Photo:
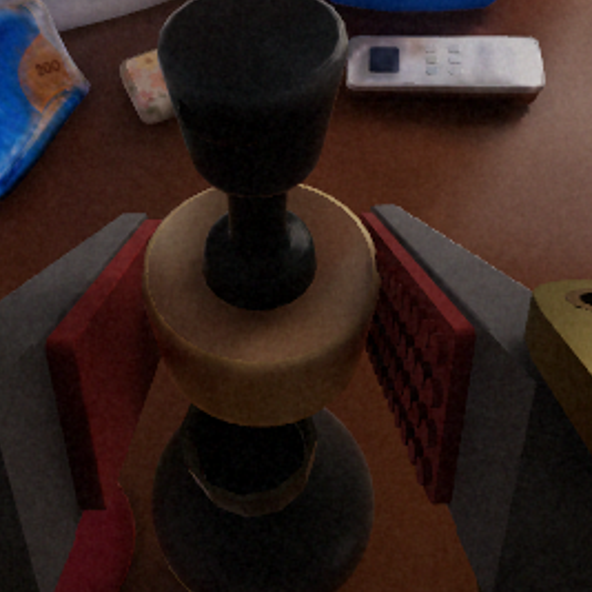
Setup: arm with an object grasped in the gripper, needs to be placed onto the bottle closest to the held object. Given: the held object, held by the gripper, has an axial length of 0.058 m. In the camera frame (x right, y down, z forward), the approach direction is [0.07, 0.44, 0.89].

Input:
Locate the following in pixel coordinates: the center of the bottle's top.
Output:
[247, 432]

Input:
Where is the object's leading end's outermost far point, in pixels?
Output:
[248, 258]

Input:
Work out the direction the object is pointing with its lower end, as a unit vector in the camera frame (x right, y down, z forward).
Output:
[0.04, 0.48, 0.87]

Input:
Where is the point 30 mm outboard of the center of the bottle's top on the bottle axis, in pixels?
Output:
[236, 380]

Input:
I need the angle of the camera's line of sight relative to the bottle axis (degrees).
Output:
19 degrees

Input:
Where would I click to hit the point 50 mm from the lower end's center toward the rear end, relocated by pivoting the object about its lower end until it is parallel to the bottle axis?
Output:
[239, 118]

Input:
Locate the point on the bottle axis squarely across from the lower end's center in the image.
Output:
[235, 377]

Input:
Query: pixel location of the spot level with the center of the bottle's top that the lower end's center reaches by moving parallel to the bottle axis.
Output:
[267, 399]

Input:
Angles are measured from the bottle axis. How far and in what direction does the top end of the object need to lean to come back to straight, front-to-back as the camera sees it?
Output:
2° toward the camera

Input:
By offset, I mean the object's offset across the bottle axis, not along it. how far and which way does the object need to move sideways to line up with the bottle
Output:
6 mm left

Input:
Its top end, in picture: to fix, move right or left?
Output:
left

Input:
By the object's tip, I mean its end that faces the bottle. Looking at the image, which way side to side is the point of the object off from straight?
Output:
Left

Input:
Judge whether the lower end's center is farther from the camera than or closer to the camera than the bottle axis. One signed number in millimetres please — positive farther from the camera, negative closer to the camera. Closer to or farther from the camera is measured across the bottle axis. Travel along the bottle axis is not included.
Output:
7
